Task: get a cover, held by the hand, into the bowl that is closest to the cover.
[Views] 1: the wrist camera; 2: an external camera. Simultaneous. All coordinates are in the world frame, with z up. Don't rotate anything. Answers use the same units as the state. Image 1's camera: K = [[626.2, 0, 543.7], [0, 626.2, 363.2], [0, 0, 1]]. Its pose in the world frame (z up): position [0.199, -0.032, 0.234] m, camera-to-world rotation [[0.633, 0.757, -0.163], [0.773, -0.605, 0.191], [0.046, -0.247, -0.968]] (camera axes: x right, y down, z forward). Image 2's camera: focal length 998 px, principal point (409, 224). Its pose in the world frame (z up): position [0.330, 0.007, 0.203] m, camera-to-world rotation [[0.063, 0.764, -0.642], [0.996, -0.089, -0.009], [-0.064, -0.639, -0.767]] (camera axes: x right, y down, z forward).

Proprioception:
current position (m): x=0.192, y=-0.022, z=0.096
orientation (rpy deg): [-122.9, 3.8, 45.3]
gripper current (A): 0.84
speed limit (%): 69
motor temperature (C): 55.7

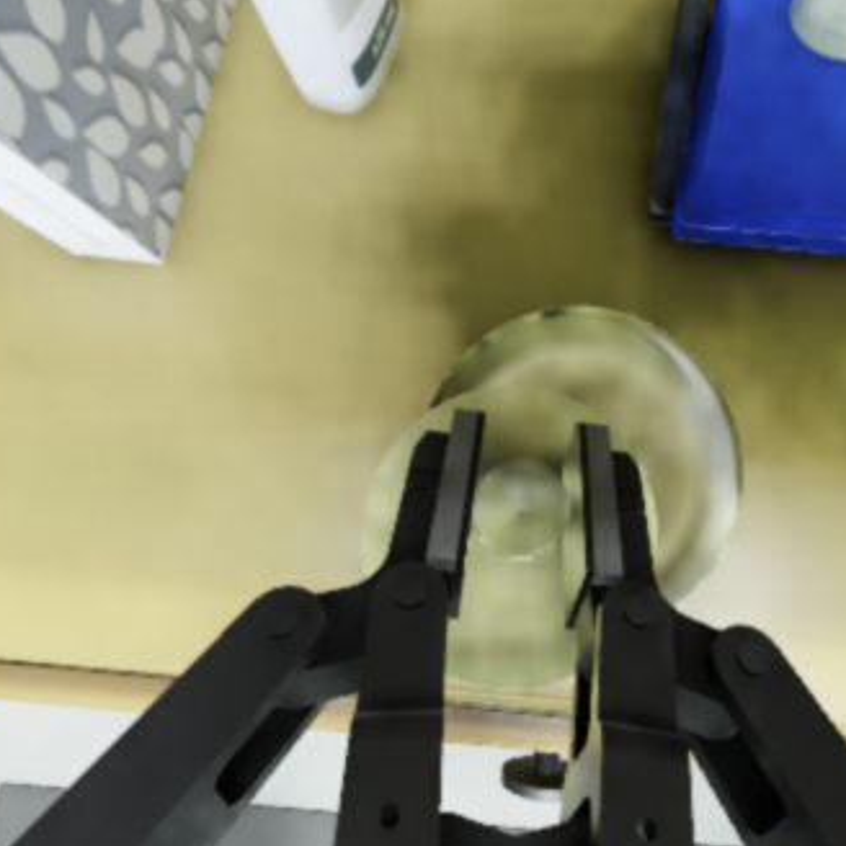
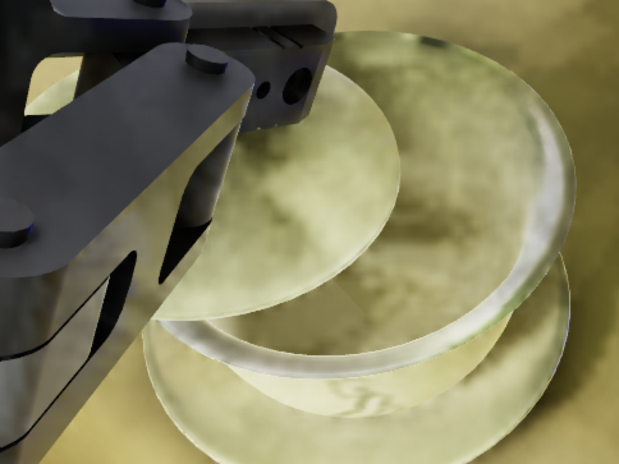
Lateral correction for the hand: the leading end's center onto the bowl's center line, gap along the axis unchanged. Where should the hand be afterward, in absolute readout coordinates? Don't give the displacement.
x=0.190, y=0.003, z=0.096
